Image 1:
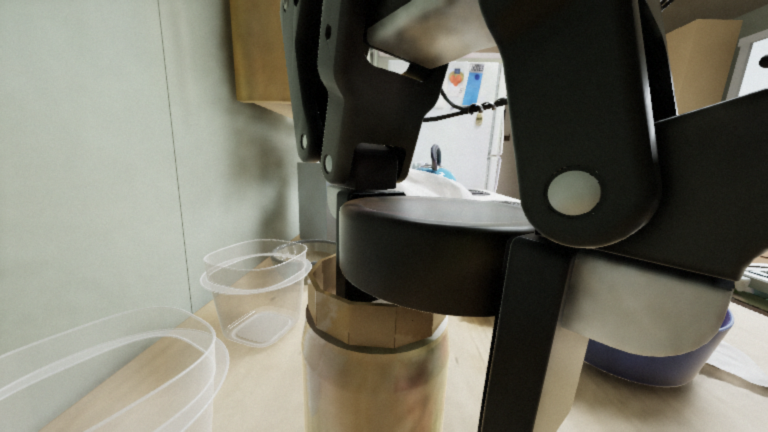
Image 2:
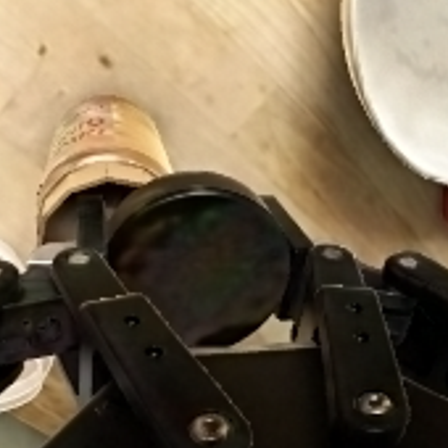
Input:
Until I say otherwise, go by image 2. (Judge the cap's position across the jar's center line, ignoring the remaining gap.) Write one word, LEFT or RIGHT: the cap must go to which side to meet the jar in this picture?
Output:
LEFT
